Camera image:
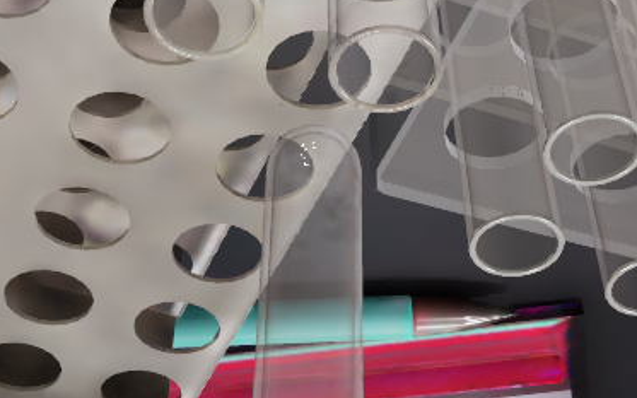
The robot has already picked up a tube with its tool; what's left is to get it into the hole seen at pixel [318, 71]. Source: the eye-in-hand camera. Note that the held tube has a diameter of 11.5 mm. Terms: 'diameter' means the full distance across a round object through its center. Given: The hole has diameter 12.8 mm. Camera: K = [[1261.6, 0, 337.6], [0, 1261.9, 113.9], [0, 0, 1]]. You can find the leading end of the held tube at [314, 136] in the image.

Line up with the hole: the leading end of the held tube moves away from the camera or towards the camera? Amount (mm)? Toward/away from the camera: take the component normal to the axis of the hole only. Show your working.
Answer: Leading end at [314, 136], hole at [318, 71]
Gap along the axis ≈ 2.1 mm
Pushed straight in, it lands at [314, 124]
Its miss has a component of 53.5 px away from the camera
Scale that way ≈ 5.93 px/mm
Offset = 53.5 / 5.93 = 9.0 mm
Answer: Towards, 9.0 mm

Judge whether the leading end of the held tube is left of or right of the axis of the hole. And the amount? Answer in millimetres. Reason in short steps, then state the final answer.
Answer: Leading end at [314, 136], hole at [318, 71]
Gap along the axis ≈ 2.1 mm
Pushed straight in, it lands at [314, 124]
Its miss has a component of 3.9 px left
Scale that way ≈ 8.11 px/mm
Offset = 3.9 / 8.11 = 0.5 mm
Answer: Left, 0.5 mm

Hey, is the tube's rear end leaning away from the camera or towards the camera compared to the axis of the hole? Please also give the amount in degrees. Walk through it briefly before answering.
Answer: If it were straight, the tube would be seen about 45° from end-on
It's seen about 48° from end-on
Its rear end leans 48 - 45 = 3° away from the camera, so its leading end points towards the camera
Answer: Away, 3°
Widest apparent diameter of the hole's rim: 106 px
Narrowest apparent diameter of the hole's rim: 79 px
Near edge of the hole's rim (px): [318, 29]
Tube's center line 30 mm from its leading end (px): [309, 341]
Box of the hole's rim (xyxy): [265, 30, 371, 109]
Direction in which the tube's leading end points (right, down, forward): [0.01, -0.73, 0.68]
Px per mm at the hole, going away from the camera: 6.2
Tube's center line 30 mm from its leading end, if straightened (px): [315, 332]
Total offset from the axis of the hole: 9.0 mm
